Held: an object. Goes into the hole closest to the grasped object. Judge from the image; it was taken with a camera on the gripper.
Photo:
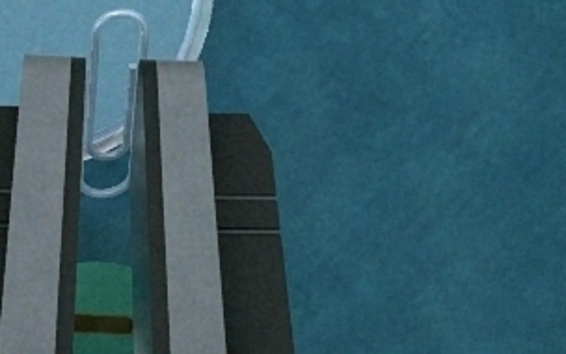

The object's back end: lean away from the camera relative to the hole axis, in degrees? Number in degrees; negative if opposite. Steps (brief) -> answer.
Leading end at (104, 196)
20 mm back along its center line: (113, 67)
If it were straight, that would be at (115, 62)
The difference has a component of 4.5 px closer to the camera
At about 5.61 px/mm, that's 4.5 / 5.61 = 0.8 mm
Its back end leans asin(0.8 / 20) = 2° that way, so its leading end points farther from the camera
So: -2

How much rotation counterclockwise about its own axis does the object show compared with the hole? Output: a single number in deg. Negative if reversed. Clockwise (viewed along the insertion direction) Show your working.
Across its leading end, its midline runs from (79, 198) to (128, 194)
Matched to the hole, that would run from (79, 195) to (129, 197)
So it's rolled about 10° counterclockwise
So: 10

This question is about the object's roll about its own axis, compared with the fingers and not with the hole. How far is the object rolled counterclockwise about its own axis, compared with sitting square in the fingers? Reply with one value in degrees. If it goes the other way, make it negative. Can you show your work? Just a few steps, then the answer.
Across its leading end, its midline runs from (79, 198) to (128, 194)
Square in the fingers, that would run from (79, 195) to (129, 197)
So it's rolled about 9° counterclockwise
So: 9

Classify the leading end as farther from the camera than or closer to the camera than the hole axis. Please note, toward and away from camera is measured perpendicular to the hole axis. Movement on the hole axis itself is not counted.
Closer
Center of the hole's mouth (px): (98, 324)
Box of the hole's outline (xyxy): [63, 314, 133, 333]
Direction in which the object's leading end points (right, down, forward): [-0.07, 0.80, 0.60]
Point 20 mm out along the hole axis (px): (108, 213)
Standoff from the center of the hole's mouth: 27.6 mm
